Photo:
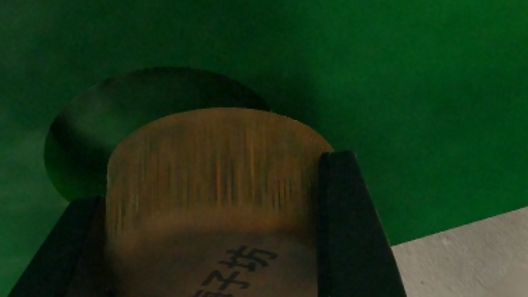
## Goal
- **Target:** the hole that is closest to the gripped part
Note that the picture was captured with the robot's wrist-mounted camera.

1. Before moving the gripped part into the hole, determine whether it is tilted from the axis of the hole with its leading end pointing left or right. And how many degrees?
6 deg right
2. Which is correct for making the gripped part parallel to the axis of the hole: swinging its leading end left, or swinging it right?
left
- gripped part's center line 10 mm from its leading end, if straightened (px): (230, 233)
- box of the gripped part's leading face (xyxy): [107, 106, 337, 227]
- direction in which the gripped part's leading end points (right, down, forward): [0.00, -0.85, 0.52]
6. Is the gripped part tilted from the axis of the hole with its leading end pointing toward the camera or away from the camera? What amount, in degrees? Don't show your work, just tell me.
10 deg toward
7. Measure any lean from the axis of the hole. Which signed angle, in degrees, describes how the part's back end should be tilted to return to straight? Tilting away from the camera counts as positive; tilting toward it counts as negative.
-10°
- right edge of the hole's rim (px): (281, 142)
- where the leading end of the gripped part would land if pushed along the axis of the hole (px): (218, 144)
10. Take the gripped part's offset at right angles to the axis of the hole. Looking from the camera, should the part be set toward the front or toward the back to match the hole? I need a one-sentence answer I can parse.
It should be set toward the back.
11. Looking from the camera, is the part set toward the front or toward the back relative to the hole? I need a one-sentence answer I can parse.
It is set toward the front.
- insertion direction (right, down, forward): [-0.08, -0.74, 0.66]
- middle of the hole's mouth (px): (163, 155)
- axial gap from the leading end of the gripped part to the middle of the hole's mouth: 5.2 mm
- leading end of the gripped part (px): (222, 173)
